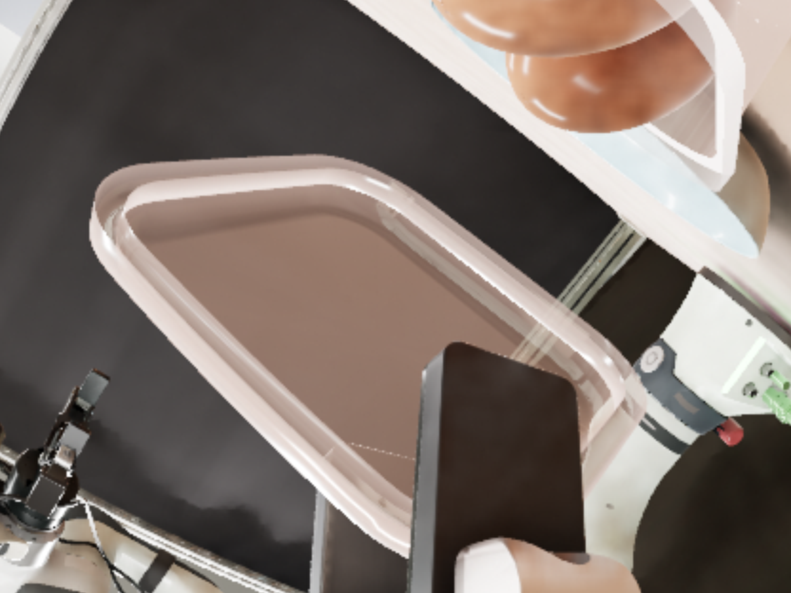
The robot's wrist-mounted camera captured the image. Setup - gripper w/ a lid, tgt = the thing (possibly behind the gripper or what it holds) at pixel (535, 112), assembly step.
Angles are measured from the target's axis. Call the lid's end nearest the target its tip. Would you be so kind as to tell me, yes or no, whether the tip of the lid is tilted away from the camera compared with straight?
No
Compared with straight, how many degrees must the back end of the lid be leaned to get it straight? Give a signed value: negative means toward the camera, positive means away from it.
-13°
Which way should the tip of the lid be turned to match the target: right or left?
Right
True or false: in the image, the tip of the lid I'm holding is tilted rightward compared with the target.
False
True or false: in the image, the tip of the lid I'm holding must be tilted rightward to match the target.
True
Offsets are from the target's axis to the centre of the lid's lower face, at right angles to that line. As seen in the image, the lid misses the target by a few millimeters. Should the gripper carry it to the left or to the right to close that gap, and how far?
To the left, 1.6 mm
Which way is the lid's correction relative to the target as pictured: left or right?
Left
